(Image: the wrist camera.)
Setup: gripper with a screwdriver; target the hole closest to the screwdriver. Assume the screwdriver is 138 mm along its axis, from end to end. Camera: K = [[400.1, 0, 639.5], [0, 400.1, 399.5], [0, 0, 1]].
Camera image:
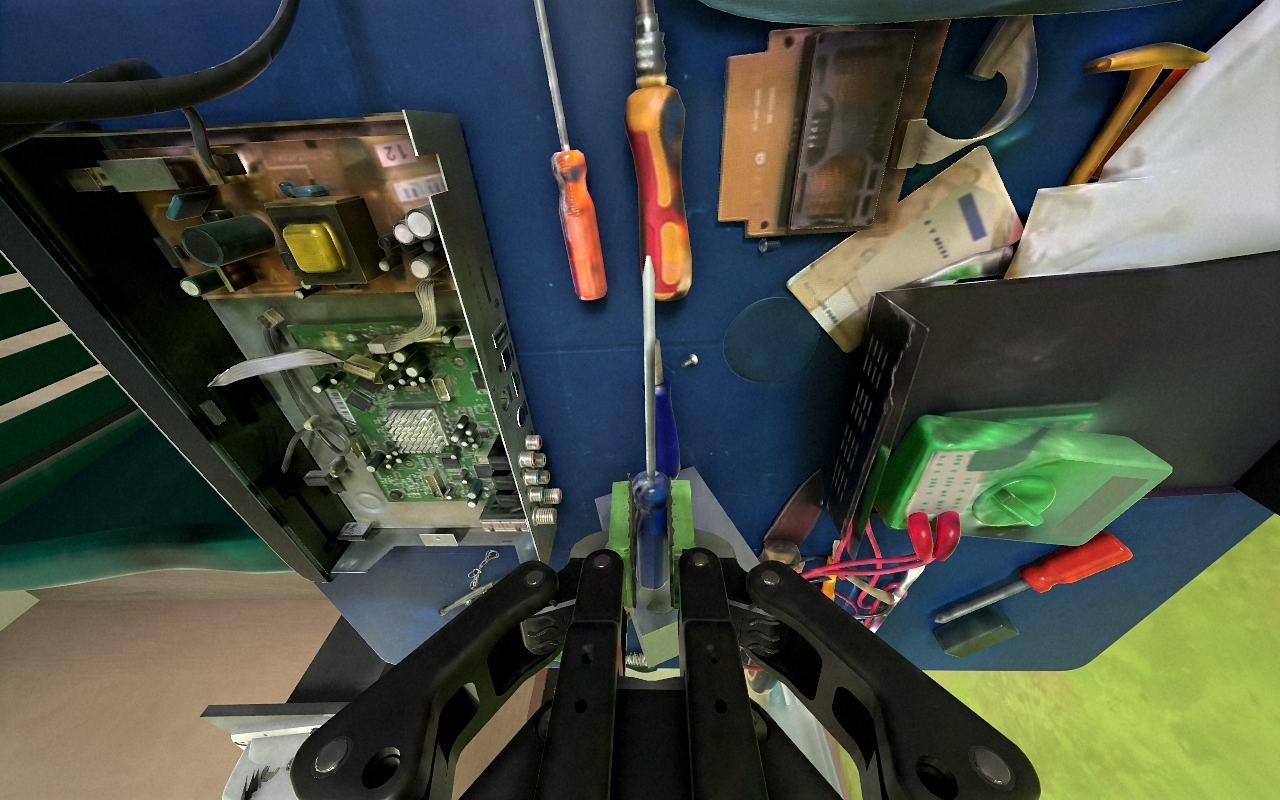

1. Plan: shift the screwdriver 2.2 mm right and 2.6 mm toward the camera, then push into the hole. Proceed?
Not yet. That move goes the wrong way. Tilt the screwdriver's tail end 5 degrees left, pivoting on its leading end. Move the screwdriver 2.2 mm right and 2.6 mm away from the camera. Then push it straight in.
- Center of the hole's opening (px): (659, 593)
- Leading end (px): (652, 577)
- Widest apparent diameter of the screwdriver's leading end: 32 px
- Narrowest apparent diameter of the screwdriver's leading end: 28 px
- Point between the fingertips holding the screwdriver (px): (652, 501)
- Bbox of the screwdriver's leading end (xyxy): [636, 563, 668, 591]
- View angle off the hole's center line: 30 degrees
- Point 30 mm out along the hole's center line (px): (654, 555)
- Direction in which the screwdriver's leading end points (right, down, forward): [0.02, 0.84, 0.55]
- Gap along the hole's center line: 18.3 mm
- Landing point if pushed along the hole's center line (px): (655, 599)
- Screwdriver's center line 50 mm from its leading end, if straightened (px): (641, 499)
